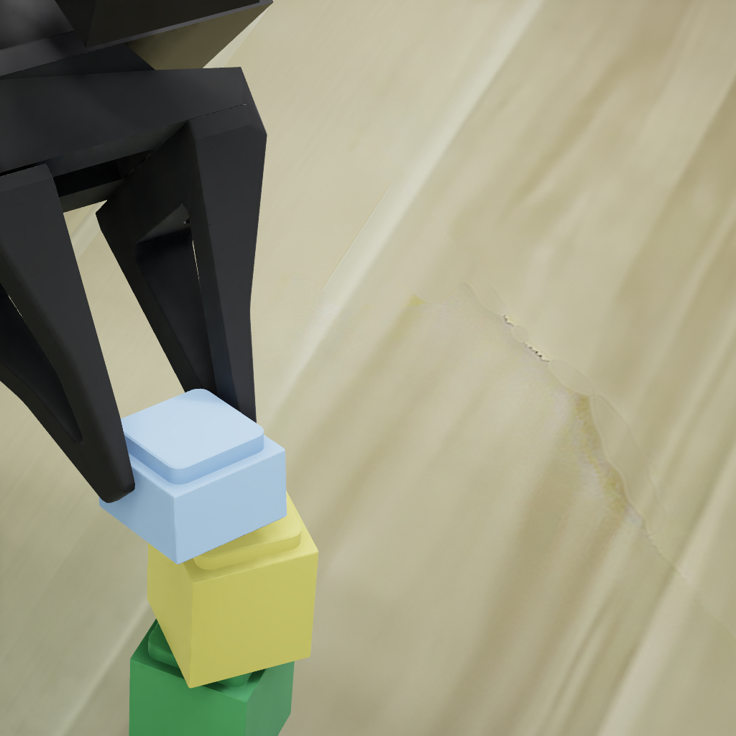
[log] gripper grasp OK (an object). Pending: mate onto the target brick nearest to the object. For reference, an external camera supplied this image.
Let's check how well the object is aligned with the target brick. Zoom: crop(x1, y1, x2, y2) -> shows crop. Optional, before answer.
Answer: crop(20, 320, 400, 700)
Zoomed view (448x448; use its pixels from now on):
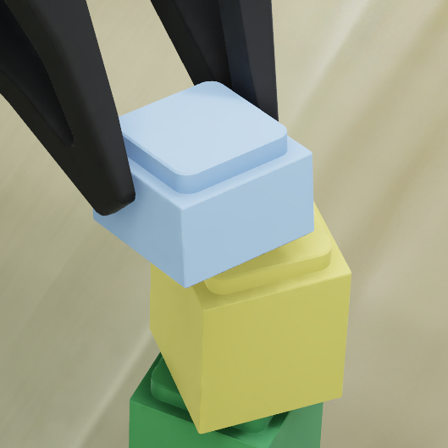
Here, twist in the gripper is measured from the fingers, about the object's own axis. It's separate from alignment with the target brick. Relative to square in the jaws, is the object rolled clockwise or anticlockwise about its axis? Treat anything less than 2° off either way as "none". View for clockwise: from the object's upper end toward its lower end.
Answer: anticlockwise
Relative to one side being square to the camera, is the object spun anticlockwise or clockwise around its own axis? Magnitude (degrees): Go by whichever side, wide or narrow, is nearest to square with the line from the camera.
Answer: 35° anticlockwise
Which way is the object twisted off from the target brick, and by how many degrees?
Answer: Counterclockwise, 16°
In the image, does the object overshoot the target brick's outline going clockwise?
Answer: No.
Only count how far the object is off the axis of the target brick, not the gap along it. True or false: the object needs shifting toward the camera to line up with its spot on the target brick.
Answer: False
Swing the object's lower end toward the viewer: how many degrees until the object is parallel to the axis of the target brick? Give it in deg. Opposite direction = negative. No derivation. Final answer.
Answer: -12
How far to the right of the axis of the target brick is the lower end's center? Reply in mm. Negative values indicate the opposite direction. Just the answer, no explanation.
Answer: -9.7
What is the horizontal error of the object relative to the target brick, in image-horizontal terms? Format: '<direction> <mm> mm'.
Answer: left 9.7 mm
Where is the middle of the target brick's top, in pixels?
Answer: [252, 221]
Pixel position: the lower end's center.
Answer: [203, 227]
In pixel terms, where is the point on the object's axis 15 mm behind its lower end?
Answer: [200, 164]
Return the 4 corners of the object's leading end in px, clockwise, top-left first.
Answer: [92, 221], [220, 166], [315, 233], [185, 291]
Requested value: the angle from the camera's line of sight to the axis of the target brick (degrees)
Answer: 44
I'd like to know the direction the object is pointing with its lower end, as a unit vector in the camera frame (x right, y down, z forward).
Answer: [0.01, 0.86, 0.51]
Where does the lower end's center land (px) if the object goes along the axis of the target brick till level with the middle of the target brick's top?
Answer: [202, 246]
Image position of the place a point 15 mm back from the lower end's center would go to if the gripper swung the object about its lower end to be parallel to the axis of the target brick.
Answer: [205, 174]
